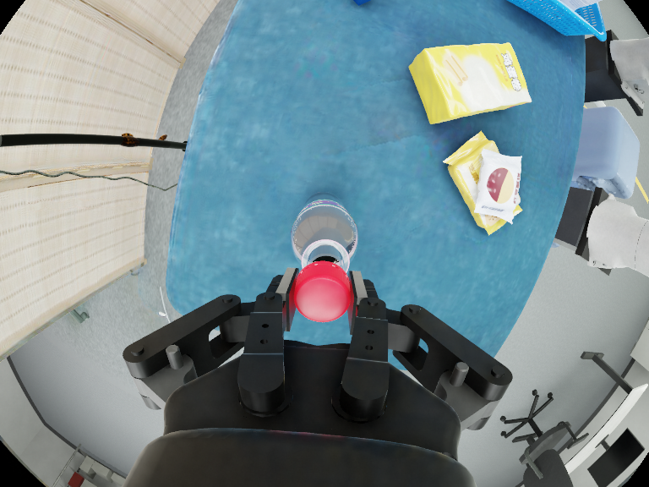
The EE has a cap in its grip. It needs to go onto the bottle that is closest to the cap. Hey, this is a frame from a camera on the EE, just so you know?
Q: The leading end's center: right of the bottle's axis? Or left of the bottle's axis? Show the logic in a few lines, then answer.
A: Leading end at (322, 285), bottle at (325, 272)
Gap along the axis ≈ 16.4 mm
Pushed straight on, it lands at (322, 274)
Its miss has a component of 3.1 px left
Scale that way ≈ 1.59 px/mm
Offset = 3.1 / 1.59 = 1.9 mm
Final answer: left
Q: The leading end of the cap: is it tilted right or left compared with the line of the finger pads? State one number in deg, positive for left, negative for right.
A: 1
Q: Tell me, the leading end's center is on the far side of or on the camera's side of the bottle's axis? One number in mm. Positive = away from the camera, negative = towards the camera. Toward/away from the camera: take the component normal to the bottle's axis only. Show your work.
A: Leading end at (322, 285), bottle at (325, 272)
Gap along the axis ≈ 16.4 mm
Pushed straight on, it lands at (322, 274)
Its miss has a component of 2.0 px away from the camera
Scale that way ≈ 1.47 px/mm
Offset = 2.0 / 1.47 = 1.4 mm
Final answer: 1.4
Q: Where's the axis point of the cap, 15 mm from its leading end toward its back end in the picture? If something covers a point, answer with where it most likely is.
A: (322, 299)
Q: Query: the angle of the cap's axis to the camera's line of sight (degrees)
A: 29°
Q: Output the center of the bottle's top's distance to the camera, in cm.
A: 16.7 cm
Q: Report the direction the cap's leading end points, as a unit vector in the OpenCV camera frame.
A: [0.02, -0.35, 0.94]
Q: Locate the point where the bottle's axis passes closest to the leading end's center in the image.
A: (326, 282)
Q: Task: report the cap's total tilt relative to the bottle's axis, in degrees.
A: 4°
